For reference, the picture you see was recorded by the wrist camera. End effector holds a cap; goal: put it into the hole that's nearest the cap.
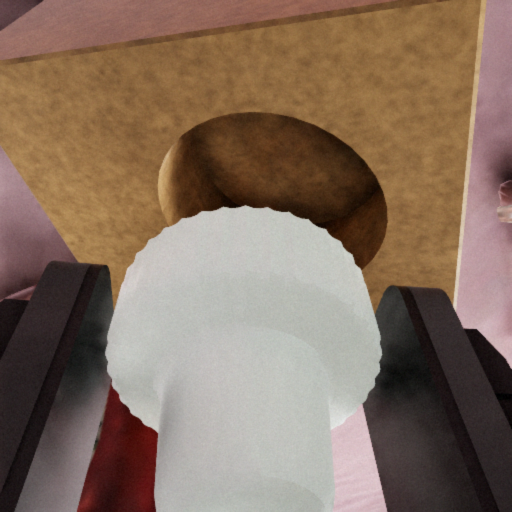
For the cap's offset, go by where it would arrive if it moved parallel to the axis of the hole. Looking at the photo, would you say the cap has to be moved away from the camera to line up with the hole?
No
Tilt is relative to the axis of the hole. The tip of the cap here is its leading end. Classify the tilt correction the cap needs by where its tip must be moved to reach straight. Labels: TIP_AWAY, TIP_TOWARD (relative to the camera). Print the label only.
TIP_TOWARD
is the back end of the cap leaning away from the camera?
no
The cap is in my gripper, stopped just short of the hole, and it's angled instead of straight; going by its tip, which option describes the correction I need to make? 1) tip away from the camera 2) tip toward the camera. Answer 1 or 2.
2
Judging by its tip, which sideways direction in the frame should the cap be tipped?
Right
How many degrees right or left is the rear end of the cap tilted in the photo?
11° right.
